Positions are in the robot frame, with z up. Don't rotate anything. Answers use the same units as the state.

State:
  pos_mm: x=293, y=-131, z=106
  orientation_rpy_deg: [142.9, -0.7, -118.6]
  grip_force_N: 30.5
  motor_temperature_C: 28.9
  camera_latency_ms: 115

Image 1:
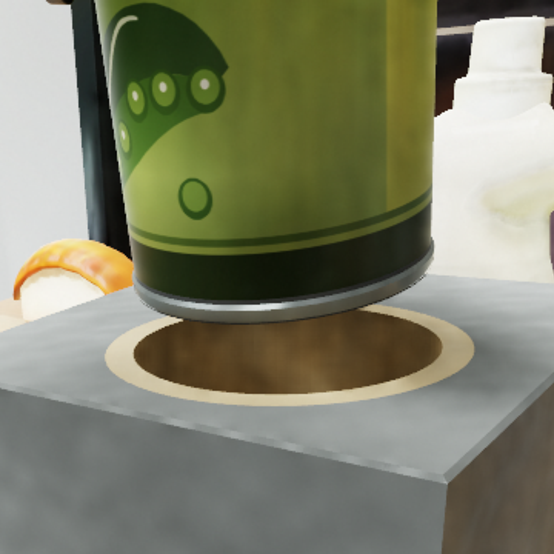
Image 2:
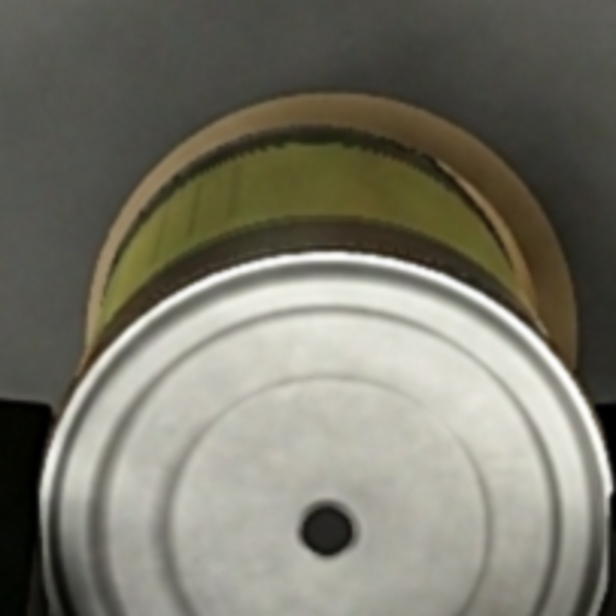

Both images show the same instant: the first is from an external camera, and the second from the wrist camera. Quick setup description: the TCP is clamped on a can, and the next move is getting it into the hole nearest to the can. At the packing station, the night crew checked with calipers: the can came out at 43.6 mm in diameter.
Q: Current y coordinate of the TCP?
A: -131
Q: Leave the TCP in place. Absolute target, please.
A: x=293, y=-131, z=106
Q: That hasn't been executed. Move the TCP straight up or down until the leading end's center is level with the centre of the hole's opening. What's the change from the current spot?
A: x=0, y=0, z=-11
